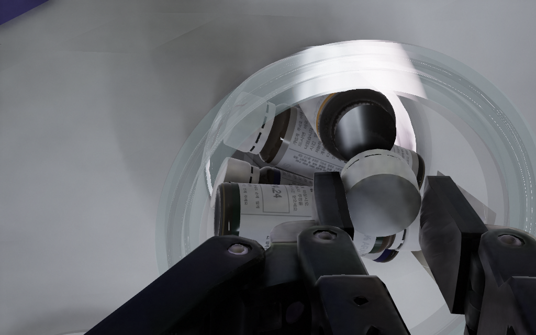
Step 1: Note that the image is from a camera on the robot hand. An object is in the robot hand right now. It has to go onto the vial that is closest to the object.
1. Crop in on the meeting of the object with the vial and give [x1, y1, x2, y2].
[300, 80, 520, 300]
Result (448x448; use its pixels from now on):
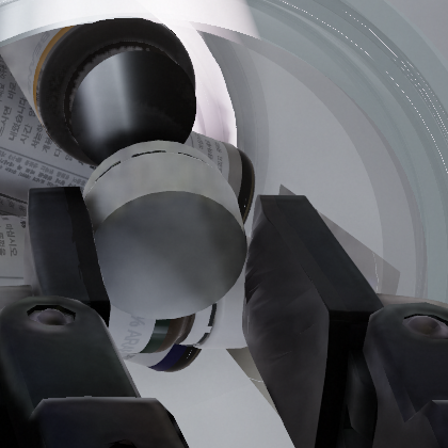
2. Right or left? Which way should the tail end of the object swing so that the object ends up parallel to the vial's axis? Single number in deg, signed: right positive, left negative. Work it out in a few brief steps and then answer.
Leading end at [153, 202]
10 mm back along its center line: [163, 243]
If it were straight, that would be at [173, 230]
The difference has a component of 9.0 px left
At about 7.27 px/mm, that's 9.0 / 7.27 = 1.2 mm
Its tail end leans asin(1.2 / 10) = 7° that way, so its leading end points right
Answer: 7
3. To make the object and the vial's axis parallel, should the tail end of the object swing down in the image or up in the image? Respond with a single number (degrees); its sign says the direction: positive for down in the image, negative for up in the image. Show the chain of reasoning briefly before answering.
Leading end at [153, 202]
10 mm back along its center line: [163, 243]
If it were straight, that would be at [173, 230]
The difference has a component of 12.8 px down in the image
At about 6.84 px/mm, that's 12.8 / 6.84 = 1.9 mm
Its tail end leans asin(1.9 / 10) = 11° that way, so its leading end points up in the image
Answer: -11
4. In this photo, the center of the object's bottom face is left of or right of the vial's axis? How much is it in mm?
2.2 mm right
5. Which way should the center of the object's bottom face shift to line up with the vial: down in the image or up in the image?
up
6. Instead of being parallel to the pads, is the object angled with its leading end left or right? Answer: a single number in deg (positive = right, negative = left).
1
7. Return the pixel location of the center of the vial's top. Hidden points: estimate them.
[134, 112]
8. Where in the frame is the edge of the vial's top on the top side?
[138, 49]
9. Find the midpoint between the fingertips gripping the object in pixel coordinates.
[153, 254]
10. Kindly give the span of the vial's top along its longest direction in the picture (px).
130
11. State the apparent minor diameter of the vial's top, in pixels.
117
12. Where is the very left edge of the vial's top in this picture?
[70, 114]
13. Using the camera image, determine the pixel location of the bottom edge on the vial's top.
[130, 173]
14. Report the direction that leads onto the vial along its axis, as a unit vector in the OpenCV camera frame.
[-0.10, -0.35, 0.93]
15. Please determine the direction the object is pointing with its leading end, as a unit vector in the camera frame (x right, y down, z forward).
[0.02, -0.52, 0.85]
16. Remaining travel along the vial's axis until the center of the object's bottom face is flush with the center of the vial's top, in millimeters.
5.1 mm
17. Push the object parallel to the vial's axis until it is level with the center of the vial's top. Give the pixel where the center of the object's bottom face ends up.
[144, 189]
